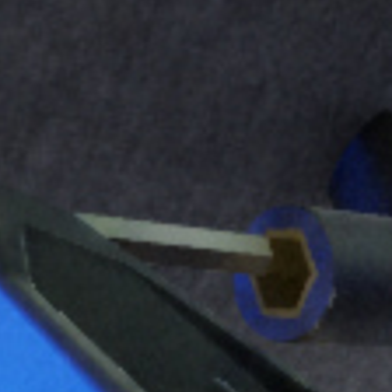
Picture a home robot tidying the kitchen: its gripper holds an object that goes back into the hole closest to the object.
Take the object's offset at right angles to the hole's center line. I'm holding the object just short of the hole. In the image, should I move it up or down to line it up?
down

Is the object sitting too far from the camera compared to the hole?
Yes
